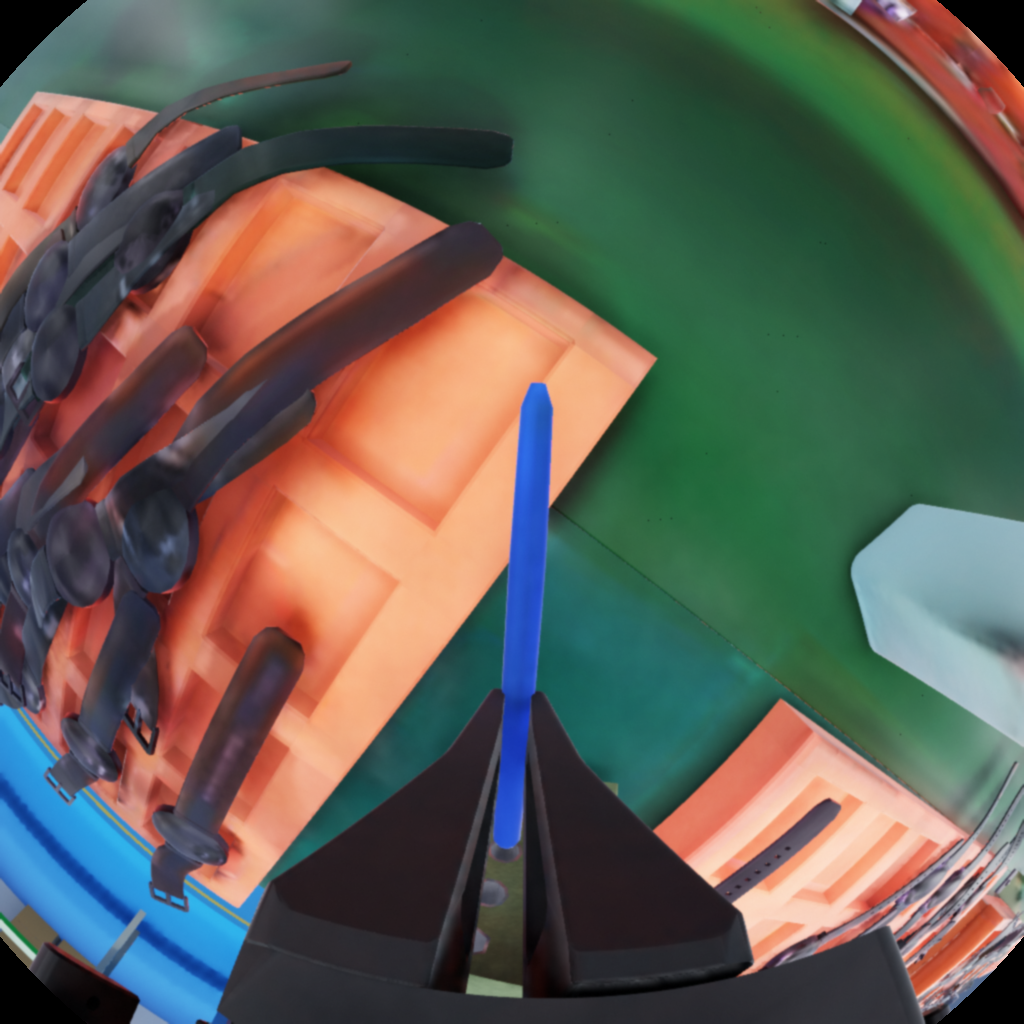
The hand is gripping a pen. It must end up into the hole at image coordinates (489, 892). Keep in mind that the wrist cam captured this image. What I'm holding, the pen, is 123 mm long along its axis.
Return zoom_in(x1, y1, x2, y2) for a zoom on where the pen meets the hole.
zoom_in(420, 780, 590, 950)
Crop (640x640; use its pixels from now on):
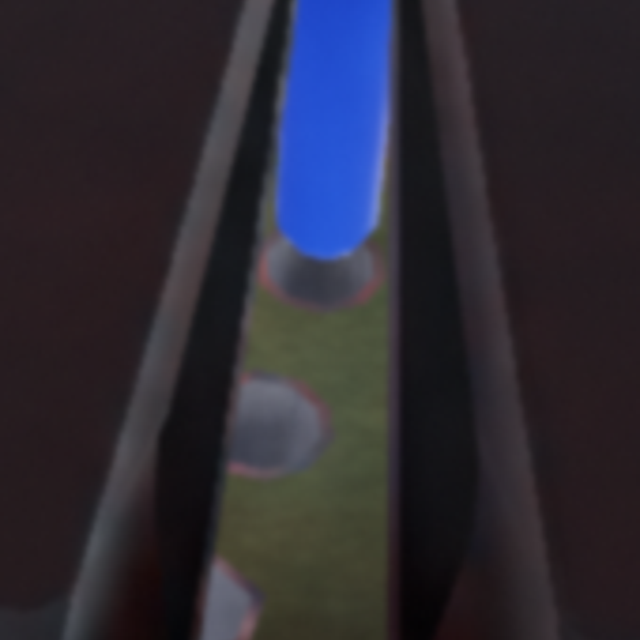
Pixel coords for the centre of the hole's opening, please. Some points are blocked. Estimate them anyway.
[260, 423]
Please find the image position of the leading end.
[324, 234]
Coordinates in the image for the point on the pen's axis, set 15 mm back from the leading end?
[334, 109]
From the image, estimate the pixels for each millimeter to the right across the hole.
12.9
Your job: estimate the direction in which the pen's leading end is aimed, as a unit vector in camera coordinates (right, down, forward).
[-0.06, 0.99, 0.15]
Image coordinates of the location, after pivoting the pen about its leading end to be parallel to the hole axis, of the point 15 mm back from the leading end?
[338, 105]
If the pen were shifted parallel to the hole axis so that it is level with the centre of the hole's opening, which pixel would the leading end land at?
[311, 345]
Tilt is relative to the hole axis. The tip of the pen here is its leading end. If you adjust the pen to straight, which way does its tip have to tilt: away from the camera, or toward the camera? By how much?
Toward the camera, 2 degrees
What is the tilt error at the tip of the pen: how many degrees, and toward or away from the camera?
2° away from the camera
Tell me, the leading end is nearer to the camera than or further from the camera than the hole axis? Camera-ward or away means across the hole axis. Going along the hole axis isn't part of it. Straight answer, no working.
further
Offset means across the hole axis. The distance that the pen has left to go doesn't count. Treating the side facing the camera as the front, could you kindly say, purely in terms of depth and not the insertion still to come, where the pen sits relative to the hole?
Behind it
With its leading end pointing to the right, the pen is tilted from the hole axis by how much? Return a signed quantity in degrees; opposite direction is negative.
1
